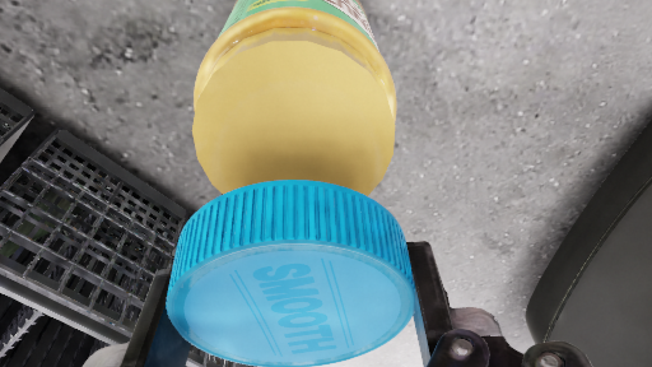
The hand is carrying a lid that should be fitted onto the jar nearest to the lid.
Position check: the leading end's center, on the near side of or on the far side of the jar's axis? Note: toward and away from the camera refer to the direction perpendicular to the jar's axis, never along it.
Far side

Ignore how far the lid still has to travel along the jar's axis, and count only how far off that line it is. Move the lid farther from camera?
No

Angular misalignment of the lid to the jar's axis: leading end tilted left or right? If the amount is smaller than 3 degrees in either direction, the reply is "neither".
neither

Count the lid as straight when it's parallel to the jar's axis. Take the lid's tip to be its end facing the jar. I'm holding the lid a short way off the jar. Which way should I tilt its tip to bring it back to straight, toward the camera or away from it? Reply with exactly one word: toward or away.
away

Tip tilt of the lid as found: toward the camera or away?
As found, the tip is tilted 13° toward the camera.

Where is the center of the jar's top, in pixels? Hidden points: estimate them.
(295, 142)

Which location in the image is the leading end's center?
(295, 259)

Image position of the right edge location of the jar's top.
(395, 147)

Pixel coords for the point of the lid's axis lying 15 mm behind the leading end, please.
(294, 299)

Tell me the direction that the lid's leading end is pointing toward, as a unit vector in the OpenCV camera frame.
[-0.07, -0.75, 0.66]

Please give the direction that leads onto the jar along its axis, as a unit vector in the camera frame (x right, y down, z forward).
[-0.07, -0.57, 0.82]

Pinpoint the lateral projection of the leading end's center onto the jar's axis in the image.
(293, 184)

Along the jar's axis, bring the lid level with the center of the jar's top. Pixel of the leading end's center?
(296, 212)
